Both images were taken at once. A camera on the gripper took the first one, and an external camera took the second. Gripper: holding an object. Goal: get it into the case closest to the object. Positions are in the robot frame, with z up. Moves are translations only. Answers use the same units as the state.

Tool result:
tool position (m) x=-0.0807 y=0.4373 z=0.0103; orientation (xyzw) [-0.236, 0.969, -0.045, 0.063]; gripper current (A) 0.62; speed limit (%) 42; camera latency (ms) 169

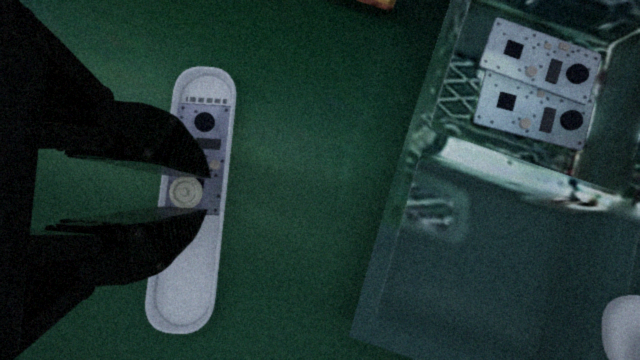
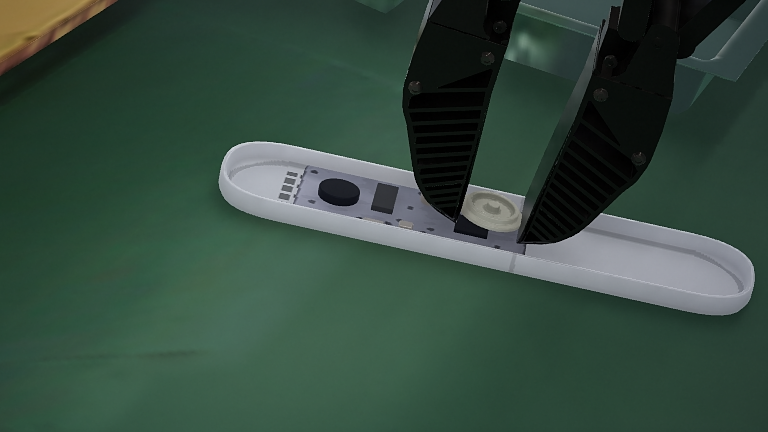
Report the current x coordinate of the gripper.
-0.0807
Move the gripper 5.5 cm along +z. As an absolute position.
x=-0.0807 y=0.4373 z=0.0653
